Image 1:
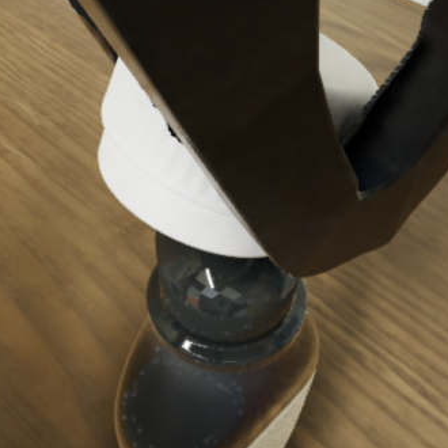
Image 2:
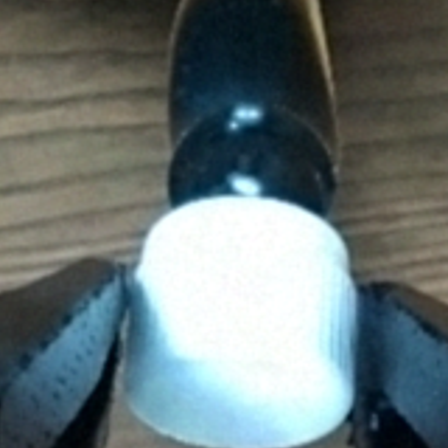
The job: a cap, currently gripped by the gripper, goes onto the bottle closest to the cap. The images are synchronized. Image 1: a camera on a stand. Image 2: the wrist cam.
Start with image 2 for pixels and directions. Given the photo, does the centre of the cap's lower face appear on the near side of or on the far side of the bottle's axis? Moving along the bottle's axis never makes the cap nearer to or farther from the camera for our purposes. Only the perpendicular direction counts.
Near side
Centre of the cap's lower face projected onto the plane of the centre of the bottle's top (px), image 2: (248, 206)
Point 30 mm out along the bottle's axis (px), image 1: (242, 68)

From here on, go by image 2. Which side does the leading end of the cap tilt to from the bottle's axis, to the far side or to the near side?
Near side

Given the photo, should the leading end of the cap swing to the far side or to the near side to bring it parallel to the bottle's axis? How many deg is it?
Far side, 23°
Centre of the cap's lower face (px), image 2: (245, 258)
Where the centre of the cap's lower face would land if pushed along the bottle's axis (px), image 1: (205, 251)
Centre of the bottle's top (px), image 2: (248, 234)
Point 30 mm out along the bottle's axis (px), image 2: (241, 363)
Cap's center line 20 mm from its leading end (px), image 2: (237, 394)
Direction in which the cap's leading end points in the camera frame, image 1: [-0.39, 0.73, 0.57]
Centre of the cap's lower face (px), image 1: (205, 185)
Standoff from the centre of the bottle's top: 14.0 mm
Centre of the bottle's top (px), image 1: (231, 237)
